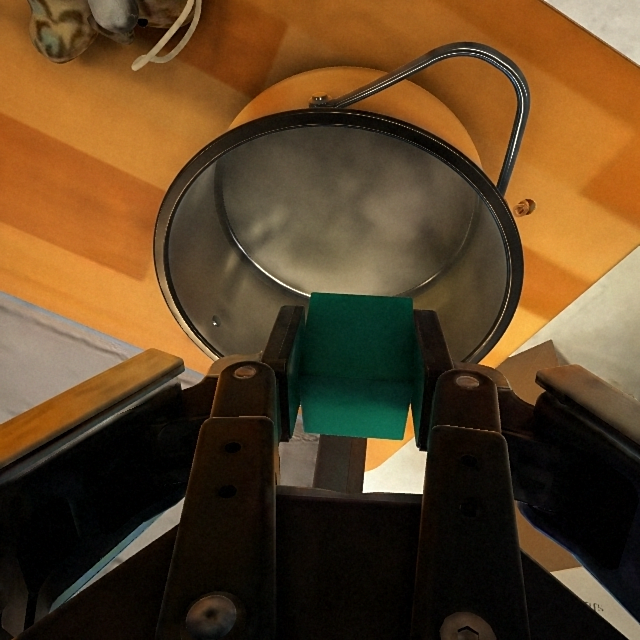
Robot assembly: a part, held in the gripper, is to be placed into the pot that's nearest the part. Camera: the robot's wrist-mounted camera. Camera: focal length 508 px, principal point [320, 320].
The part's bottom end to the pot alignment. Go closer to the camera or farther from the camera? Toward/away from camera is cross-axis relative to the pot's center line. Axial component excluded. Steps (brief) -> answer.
Leading end at [359, 328], pot at [331, 294]
Gap along the axis ≈ 26.2 mm
Pushed straight in, it lands at [364, 276]
Its miss has a component of 22.0 px closer to the camera
Scale that way ≈ 2.24 px/mm
Offset = 22.0 / 2.24 = 9.8 mm
So: Farther
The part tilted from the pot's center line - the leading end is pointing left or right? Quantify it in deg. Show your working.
Leading end at [359, 328]
20 mm back along its center line: [356, 382]
If it were straight, that would be at [355, 377]
The difference has a component of 1.1 px right
At about 3.62 px/mm, that's 1.1 / 3.62 = 0.3 mm
Its rear end leans asin(0.3 / 20) = 1° that way, so its leading end points left
So: Left, 1°
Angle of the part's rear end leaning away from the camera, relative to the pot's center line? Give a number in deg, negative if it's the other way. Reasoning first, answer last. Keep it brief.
If it were straight, the part would be seen about 43° from end-on
It's seen about 49° from end-on
Its rear end leans 49 - 43 = 6° farther from the camera, so its leading end points closer to the camera
So: 6
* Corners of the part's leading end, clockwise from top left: [310, 290], [413, 296], [403, 361], [314, 355]
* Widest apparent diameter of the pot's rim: 344 px
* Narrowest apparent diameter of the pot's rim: 270 px
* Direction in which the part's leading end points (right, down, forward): [0.11, -0.74, 0.66]
